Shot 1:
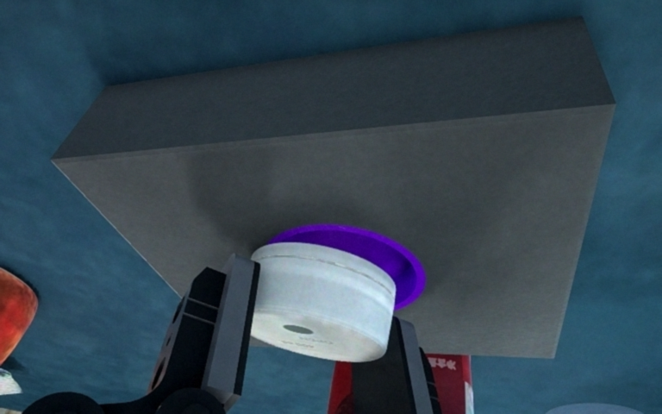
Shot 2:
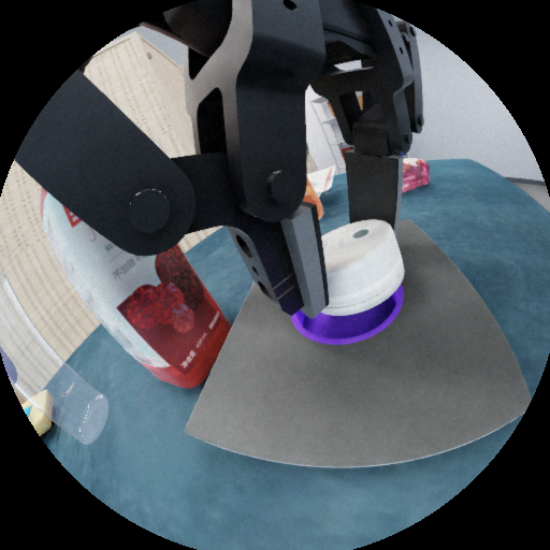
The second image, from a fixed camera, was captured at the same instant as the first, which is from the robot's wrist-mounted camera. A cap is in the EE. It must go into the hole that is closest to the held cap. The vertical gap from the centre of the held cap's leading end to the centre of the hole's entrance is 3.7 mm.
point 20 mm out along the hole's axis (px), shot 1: (331, 341)
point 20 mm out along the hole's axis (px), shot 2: (333, 252)
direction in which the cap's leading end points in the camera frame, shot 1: [0.21, -0.85, 0.49]
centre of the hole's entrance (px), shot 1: (341, 275)
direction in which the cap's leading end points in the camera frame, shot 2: [0.49, 0.81, 0.32]
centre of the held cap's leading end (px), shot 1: (322, 276)
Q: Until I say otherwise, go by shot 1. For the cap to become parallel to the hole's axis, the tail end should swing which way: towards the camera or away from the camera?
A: towards
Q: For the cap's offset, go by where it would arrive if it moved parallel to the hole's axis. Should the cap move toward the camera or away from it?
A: away
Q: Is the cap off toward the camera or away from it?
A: toward
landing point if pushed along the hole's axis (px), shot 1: (324, 264)
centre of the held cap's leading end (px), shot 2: (355, 280)
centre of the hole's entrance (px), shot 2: (345, 295)
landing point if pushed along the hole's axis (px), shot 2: (357, 287)
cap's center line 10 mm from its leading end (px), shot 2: (347, 259)
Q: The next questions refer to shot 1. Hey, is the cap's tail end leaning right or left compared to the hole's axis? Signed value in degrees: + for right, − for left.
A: -3
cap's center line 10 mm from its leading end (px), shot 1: (314, 311)
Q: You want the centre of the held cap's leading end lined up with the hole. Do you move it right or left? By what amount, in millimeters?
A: 5 mm right
